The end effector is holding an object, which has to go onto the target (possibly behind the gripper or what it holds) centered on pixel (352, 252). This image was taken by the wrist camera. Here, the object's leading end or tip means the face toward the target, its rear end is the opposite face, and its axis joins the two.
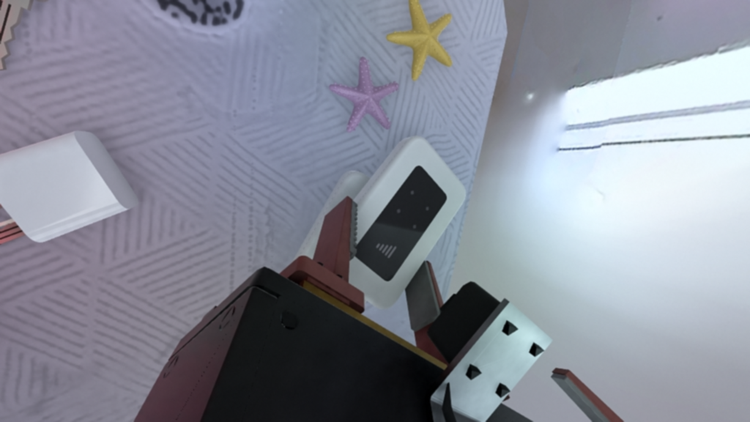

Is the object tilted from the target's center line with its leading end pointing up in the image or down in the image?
Down
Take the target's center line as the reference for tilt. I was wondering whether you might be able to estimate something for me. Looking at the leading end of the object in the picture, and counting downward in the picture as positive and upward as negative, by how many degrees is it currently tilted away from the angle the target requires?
+6°
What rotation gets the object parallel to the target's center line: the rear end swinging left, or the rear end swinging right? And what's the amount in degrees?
Left, 6°
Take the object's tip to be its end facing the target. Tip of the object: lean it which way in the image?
Right
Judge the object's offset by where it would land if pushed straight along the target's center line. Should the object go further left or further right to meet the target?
left
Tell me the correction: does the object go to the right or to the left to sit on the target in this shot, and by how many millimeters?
To the left, 22.0 millimeters
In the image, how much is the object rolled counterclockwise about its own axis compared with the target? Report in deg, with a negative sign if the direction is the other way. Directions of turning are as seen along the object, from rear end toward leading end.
-12
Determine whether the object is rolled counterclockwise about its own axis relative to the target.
No
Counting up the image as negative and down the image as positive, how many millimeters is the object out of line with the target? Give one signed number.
-22.6 mm
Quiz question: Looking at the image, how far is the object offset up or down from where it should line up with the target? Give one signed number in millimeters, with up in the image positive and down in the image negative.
+22.6 mm
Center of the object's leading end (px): (391, 220)
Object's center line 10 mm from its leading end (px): (399, 222)
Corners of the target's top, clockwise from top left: (353, 167), (420, 209), (352, 328), (276, 300)
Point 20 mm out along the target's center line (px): (362, 262)
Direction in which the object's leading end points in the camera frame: [-0.46, -0.09, 0.88]
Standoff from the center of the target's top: 12.4 mm
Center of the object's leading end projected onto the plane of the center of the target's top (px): (383, 216)
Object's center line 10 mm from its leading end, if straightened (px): (398, 223)
